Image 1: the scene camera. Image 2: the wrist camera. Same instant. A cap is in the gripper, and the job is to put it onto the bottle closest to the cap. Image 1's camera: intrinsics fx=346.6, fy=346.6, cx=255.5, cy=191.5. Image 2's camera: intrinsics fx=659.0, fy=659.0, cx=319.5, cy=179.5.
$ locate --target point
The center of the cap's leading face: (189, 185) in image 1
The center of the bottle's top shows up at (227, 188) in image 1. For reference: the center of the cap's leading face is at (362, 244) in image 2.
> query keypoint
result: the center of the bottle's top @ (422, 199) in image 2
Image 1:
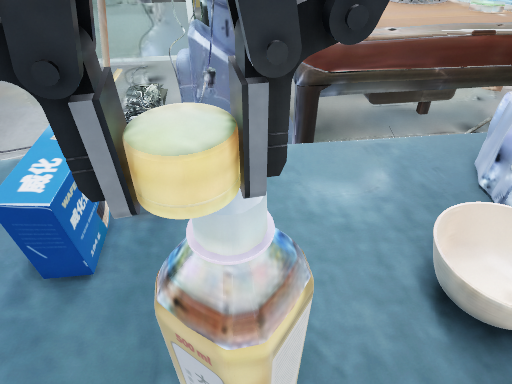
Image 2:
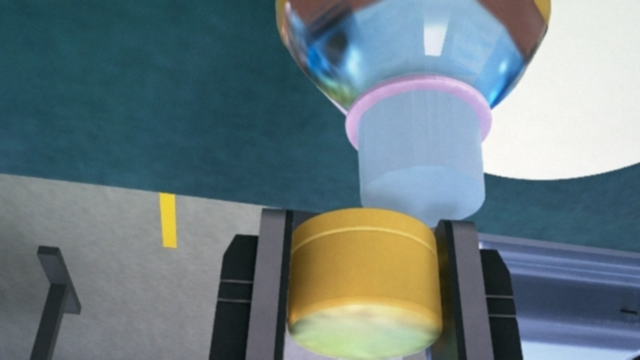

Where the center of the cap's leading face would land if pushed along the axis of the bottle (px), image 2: (362, 210)
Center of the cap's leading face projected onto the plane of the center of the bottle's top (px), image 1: (193, 205)
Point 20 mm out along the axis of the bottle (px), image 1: (223, 138)
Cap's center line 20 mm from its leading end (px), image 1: (180, 127)
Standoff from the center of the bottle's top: 9 mm
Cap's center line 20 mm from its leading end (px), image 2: (363, 331)

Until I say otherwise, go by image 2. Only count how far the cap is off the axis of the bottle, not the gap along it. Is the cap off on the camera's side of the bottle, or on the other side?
the other side

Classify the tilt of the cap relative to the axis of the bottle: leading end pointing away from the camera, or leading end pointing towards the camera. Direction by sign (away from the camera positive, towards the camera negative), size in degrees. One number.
1
